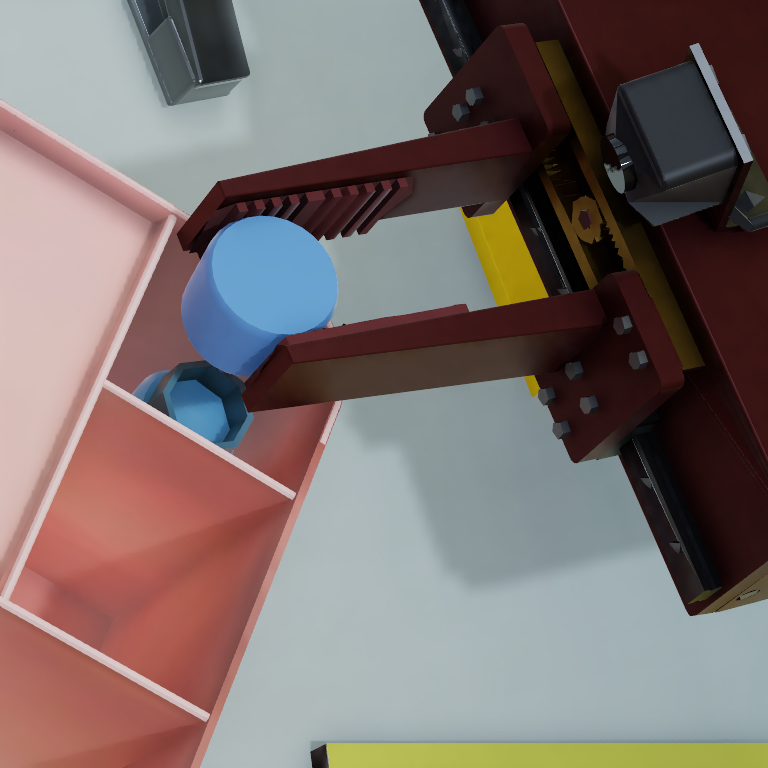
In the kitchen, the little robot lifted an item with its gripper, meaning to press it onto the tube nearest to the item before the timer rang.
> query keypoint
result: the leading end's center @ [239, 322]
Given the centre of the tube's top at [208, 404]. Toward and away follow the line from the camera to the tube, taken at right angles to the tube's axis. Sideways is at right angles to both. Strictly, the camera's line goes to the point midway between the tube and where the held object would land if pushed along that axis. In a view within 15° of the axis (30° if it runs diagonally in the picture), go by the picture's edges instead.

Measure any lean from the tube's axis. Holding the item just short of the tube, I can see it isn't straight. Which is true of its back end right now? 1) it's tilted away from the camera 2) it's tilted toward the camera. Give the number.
2
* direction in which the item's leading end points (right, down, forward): [-0.37, 0.43, 0.82]
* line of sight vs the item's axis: 34°
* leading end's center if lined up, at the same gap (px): [257, 367]
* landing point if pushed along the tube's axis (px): [191, 361]
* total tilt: 8°
